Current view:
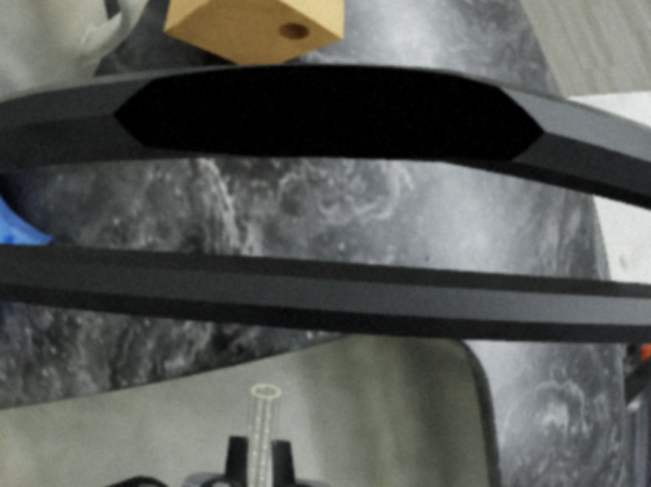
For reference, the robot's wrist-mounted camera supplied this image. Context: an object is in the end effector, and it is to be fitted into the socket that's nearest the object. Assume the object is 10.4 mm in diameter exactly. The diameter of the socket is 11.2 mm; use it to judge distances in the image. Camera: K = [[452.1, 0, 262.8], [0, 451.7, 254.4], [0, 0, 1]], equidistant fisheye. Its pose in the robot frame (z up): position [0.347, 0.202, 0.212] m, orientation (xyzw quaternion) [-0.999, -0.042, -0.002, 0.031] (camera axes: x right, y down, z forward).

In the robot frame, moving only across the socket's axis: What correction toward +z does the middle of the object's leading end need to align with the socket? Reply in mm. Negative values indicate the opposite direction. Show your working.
Move to the right ≈ -0.5 mm, along [1.00, 0.00, 0.03]
Move away from the viewer ≈ -4.2 mm, along [0.03, 0.00, -1.00]
z: -0.5 × 0.03 + -4.2 × -1.0 = 4.2 mm
So: +4.2
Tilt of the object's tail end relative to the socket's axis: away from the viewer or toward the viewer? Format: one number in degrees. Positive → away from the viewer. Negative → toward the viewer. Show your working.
If it were straight, the object would be seen about 104° from end-on
It's seen about 118° from end-on
Its tail end leans 118 - 104 = 14° away from the viewer, so its leading end points toward the viewer
So: +14
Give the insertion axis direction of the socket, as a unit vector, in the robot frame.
[0.00, 1.00, 0.00]
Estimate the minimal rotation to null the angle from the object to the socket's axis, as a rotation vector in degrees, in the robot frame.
[-14, 0, 0]
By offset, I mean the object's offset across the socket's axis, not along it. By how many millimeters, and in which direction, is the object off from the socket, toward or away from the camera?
4.2 mm away from the camera
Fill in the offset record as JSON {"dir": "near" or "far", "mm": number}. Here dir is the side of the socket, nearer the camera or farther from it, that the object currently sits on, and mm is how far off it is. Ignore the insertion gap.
{"dir": "far", "mm": 4.2}
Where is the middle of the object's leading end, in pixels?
(265, 390)
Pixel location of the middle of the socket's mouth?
(293, 31)
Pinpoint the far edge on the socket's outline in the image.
(293, 39)
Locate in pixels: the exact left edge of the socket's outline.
(277, 30)
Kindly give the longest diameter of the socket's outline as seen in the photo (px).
32
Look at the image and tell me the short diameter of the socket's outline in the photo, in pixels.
16
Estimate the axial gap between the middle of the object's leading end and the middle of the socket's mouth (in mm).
124.8
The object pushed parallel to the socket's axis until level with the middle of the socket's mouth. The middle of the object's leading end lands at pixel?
(294, 37)
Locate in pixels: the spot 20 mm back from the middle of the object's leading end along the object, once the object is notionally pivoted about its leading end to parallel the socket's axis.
(260, 446)
